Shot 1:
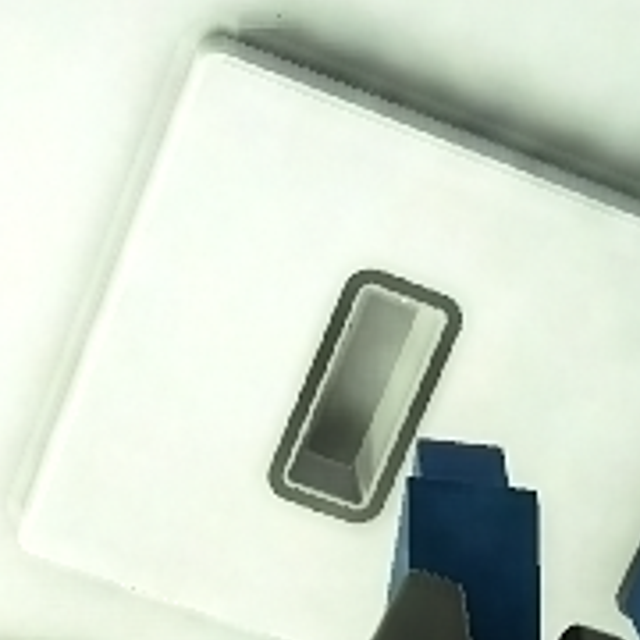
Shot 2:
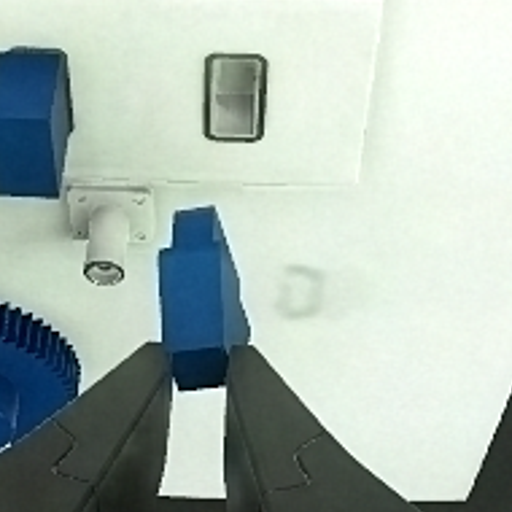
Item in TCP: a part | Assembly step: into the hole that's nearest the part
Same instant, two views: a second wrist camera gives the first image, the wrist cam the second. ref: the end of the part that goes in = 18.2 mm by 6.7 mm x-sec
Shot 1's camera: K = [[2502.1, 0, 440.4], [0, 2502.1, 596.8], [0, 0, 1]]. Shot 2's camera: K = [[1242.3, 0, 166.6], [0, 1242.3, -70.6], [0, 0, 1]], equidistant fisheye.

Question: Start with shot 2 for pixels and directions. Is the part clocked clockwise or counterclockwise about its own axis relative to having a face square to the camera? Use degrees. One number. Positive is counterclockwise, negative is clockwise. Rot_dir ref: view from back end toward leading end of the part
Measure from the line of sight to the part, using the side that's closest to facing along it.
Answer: 16

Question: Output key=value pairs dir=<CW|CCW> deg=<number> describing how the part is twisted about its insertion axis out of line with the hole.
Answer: dir=CCW deg=15

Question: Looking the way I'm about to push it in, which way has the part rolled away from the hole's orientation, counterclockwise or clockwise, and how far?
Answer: Counterclockwise, 15°.

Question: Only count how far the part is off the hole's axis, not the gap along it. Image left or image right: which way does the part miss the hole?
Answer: Image left

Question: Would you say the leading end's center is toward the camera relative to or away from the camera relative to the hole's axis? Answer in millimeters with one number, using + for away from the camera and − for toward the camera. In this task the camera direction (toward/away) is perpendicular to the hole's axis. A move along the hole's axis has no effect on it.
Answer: 0.2

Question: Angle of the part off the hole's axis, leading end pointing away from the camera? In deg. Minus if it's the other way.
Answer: 8
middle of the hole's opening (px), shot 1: [364, 398]
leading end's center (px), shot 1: [442, 544]
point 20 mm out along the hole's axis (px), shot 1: [384, 473]
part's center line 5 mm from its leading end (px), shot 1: [446, 575]
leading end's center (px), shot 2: [208, 247]
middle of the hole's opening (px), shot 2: [234, 99]
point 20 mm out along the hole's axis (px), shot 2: [232, 184]
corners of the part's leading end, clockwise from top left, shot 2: [173, 211], [214, 205], [240, 281], [201, 287]
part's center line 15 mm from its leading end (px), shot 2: [204, 315]
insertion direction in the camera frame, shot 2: [0.06, -0.62, 0.78]
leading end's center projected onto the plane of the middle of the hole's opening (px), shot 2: [215, 99]
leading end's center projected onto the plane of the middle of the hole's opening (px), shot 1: [401, 410]

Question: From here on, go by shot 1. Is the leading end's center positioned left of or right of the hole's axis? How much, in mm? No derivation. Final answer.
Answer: 2.9 mm right

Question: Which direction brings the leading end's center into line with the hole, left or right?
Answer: left
